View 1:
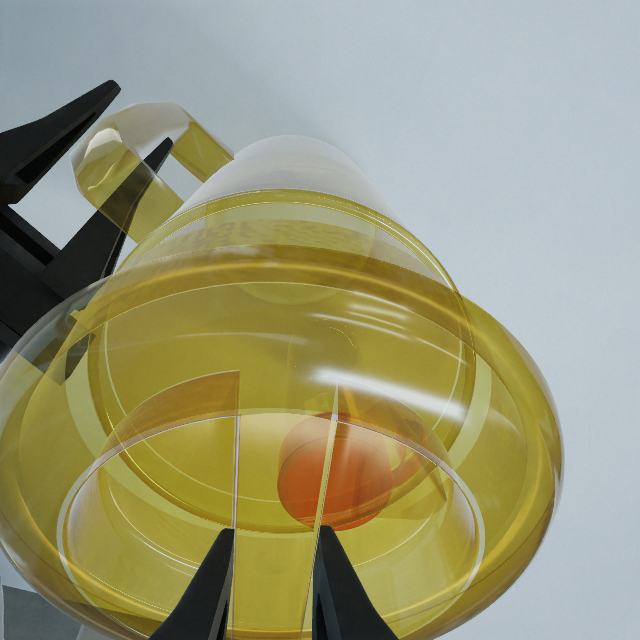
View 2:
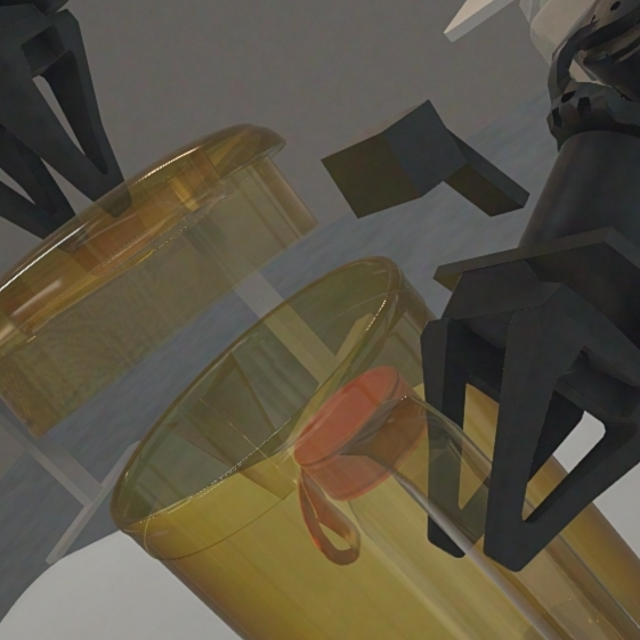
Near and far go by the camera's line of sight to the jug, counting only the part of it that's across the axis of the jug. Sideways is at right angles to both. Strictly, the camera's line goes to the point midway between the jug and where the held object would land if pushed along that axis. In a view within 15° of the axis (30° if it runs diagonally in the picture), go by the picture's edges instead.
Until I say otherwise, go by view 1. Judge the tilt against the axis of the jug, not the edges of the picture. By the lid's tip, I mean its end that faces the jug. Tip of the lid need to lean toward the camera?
No

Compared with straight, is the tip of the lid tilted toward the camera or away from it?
The tip is tilted 11° toward the camera.

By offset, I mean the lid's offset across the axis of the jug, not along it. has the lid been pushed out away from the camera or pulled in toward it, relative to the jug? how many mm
pulled in toward the camera, 12.1 mm

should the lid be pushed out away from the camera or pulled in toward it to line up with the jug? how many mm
pushed out away from the camera, 12.1 mm
